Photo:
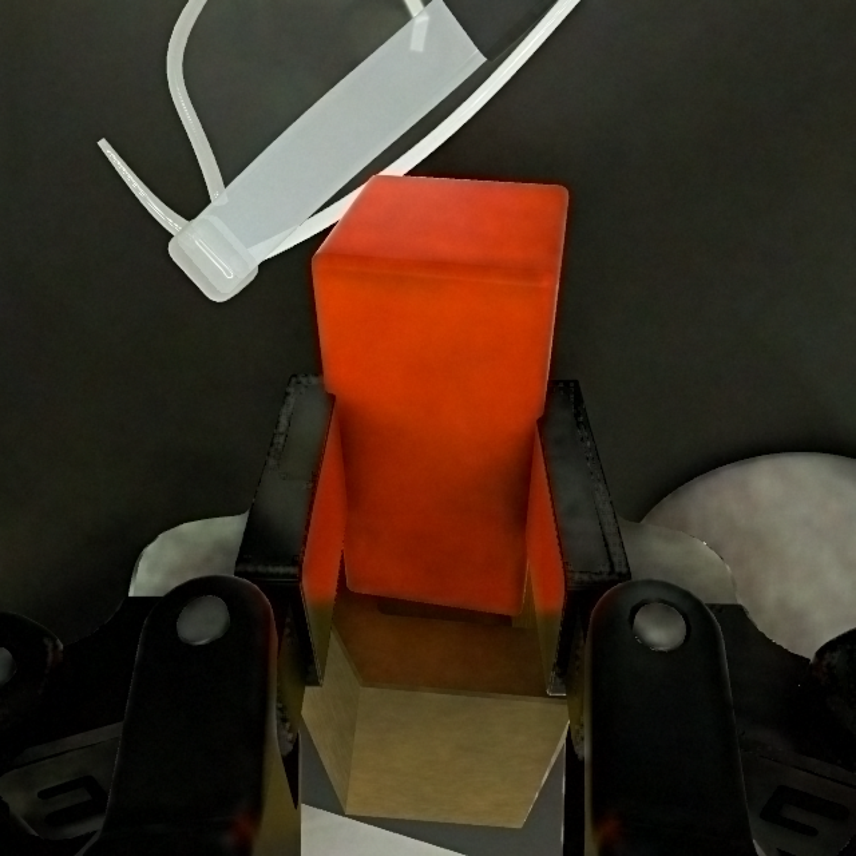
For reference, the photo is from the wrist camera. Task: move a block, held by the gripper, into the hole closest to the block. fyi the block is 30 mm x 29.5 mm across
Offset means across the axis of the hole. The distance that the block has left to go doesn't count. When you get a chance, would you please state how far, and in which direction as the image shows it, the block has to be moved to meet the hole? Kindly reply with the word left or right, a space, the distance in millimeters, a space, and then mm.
right 4 mm
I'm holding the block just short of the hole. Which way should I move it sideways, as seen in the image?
Right.
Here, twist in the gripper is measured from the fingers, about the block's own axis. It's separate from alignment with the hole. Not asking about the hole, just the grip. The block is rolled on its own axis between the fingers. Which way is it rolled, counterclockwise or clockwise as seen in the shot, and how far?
Clockwise, 10°
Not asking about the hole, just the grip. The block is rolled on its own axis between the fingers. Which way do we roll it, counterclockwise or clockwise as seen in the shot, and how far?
Counterclockwise, 10°
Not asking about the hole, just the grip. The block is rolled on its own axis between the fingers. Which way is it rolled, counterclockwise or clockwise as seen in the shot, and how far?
Clockwise, 10°
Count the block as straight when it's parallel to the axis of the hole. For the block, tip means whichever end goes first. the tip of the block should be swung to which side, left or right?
left
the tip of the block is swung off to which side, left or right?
right
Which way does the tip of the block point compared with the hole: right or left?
Right
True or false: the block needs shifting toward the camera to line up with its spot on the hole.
False
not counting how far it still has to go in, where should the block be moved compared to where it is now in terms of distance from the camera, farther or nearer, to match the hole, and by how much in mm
farther, 1 mm
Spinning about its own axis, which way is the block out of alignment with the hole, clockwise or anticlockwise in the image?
It's out clockwise.
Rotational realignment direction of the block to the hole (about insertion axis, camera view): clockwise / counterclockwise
counterclockwise
